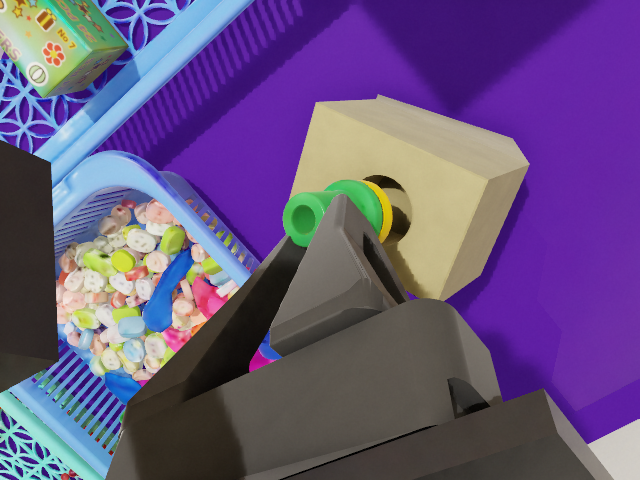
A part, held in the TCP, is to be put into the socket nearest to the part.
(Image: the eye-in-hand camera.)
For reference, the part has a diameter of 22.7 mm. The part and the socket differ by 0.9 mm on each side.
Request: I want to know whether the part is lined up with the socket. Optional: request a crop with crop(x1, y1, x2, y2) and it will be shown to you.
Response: crop(250, 110, 430, 290)
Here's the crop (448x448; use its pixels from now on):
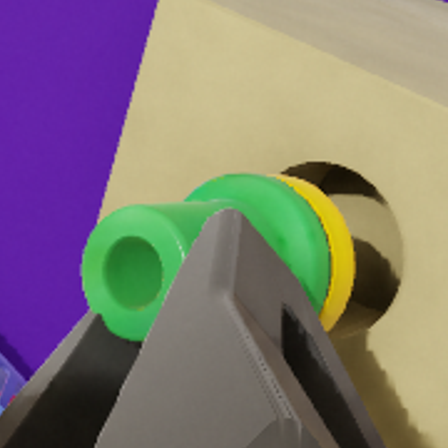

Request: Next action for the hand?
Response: Swing the part's tail end 8° toward the bottom of the picture, pivoting on its leading end. Shift the part 2.7 mm away from the viewer. Then push it straight in.
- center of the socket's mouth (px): (322, 251)
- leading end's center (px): (278, 263)
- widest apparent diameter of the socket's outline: 179 px
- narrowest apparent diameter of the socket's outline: 154 px
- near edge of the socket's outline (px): (398, 224)
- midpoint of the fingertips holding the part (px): (195, 290)
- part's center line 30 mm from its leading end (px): (139, 273)
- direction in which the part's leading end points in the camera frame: [0.58, -0.07, 0.81]
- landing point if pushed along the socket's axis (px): (337, 243)
